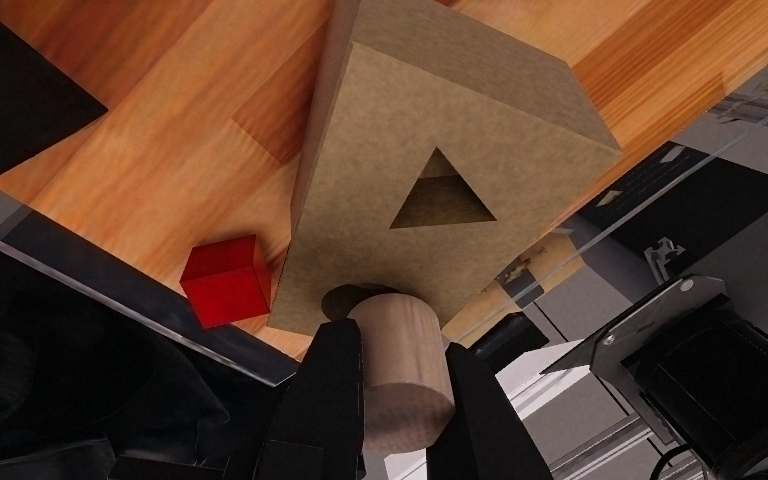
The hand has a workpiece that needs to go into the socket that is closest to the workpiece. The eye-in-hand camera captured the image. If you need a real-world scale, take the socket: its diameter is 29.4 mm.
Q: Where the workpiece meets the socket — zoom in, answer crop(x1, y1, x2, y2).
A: crop(240, 230, 470, 460)
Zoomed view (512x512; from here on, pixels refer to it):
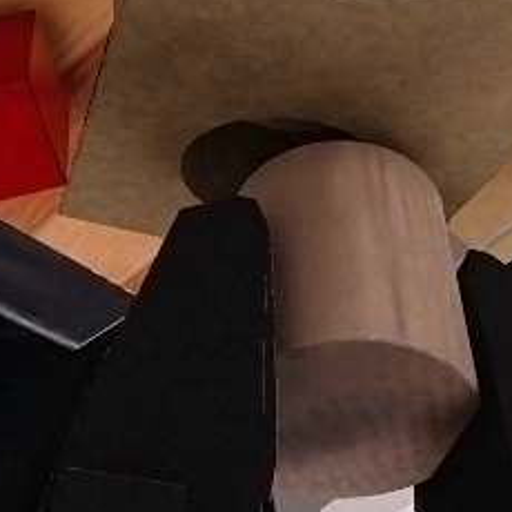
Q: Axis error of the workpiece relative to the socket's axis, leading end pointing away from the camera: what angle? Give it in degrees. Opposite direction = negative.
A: +16
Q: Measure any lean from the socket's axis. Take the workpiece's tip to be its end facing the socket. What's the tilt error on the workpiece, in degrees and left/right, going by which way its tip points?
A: 3° left
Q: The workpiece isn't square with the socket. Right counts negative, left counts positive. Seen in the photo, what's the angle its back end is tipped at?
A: -3°
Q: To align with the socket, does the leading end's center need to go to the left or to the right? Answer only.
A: left
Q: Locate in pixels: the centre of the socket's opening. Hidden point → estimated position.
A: (283,177)
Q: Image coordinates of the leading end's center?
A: (337,220)
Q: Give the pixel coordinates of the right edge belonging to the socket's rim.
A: (387,184)
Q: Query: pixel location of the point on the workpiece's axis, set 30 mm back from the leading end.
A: (347,426)
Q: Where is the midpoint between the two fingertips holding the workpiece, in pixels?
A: (341,285)
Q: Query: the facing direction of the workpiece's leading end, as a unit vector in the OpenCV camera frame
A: [-0.02, -0.53, 0.85]
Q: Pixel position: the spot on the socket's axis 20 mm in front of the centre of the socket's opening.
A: (271,315)
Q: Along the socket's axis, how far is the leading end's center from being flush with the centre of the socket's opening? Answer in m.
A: 0.0065 m
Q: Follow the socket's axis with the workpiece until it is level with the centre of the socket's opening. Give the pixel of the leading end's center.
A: (339,178)
